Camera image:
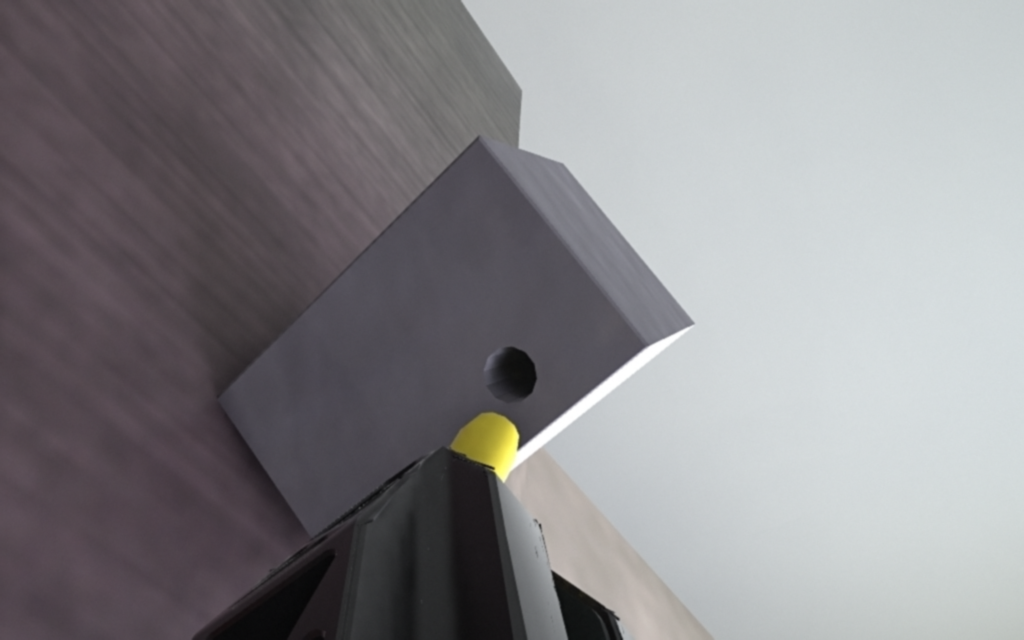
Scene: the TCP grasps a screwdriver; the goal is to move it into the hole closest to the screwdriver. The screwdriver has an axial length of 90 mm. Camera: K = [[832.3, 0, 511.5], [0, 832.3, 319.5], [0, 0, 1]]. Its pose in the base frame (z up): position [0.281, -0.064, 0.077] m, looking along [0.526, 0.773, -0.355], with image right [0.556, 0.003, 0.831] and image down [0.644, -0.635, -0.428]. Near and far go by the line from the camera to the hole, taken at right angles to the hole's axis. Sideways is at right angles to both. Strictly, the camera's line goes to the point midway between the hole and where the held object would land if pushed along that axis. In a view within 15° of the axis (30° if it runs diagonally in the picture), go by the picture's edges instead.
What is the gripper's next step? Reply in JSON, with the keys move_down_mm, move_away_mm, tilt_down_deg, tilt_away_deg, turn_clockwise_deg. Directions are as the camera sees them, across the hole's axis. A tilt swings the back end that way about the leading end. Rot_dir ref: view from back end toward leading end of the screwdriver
{"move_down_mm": -6.8, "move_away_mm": 3.5, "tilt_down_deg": -25, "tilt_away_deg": -16, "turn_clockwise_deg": 0}

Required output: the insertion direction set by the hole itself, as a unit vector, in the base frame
[0.64, 0.76, 0.00]

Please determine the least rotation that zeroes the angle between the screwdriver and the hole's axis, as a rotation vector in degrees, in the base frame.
[-12, 10, -25]
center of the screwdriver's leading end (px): (495, 431)
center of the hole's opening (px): (509, 374)
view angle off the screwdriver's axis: 48 degrees
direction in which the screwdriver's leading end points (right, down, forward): [0.36, -0.54, 0.76]
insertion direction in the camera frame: [0.36, -0.07, 0.93]
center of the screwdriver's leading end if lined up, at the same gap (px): (454, 394)
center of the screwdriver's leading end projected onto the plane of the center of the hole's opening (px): (545, 405)
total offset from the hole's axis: 0.0077 m
